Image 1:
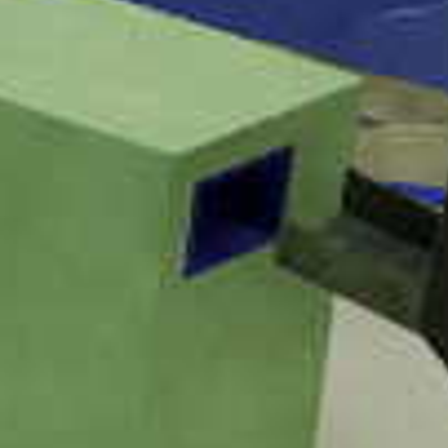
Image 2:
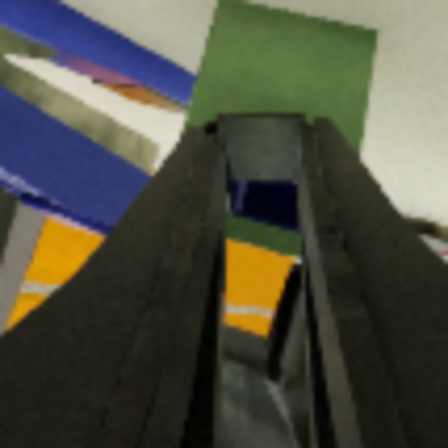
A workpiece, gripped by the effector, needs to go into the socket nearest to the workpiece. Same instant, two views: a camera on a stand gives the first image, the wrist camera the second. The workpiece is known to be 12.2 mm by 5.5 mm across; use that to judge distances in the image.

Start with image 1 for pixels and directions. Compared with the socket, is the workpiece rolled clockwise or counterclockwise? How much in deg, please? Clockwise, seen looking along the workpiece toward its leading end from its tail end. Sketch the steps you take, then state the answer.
Across its leading end, its midline runs from (308, 237) to (315, 192)
Matched to the socket, that would run from (304, 239) to (318, 190)
So it's rolled about 13° counterclockwise
Final answer: counterclockwise, 13 deg
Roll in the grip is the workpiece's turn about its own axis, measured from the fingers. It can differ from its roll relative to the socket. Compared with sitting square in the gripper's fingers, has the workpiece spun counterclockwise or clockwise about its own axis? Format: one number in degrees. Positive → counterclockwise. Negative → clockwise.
-1
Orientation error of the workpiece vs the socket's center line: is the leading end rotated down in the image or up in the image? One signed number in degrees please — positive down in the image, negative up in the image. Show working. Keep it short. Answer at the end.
Leading end at (311, 215)
10 mm back along its center line: (397, 257)
If it were straight, that would be at (398, 243)
The difference has a component of 13.1 px down in the image
At about 10.32 px/mm, that's 13.1 / 10.32 = 1.3 mm
Its tail end leans asin(1.3 / 10) = 7° that way, so its leading end points up in the image
Final answer: -7
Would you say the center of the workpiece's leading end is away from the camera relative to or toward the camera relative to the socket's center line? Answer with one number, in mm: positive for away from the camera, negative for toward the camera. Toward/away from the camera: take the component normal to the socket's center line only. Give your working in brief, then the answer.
Leading end at (311, 215), socket at (238, 211)
Gap along the axis ≈ 6.7 mm
Pushed straight in, it lands at (254, 196)
Its miss has a component of 10.3 px away from the camera
Scale that way ≈ 4.91 px/mm
Offset = 10.3 / 4.91 = 2.1 mm
Final answer: 2.1
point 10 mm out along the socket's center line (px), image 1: (324, 239)
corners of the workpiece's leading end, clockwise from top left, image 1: (280, 219), (349, 165), (342, 210), (273, 264)
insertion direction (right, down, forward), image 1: [-0.83, -0.28, 0.49]
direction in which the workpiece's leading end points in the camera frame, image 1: [-0.82, -0.41, 0.40]
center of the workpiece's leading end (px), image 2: (264, 194)
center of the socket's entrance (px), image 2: (280, 195)
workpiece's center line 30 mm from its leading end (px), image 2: (260, 142)
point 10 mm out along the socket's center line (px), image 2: (280, 191)
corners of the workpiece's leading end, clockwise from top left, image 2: (230, 178), (298, 177), (299, 212), (229, 212)
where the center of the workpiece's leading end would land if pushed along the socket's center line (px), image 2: (264, 197)
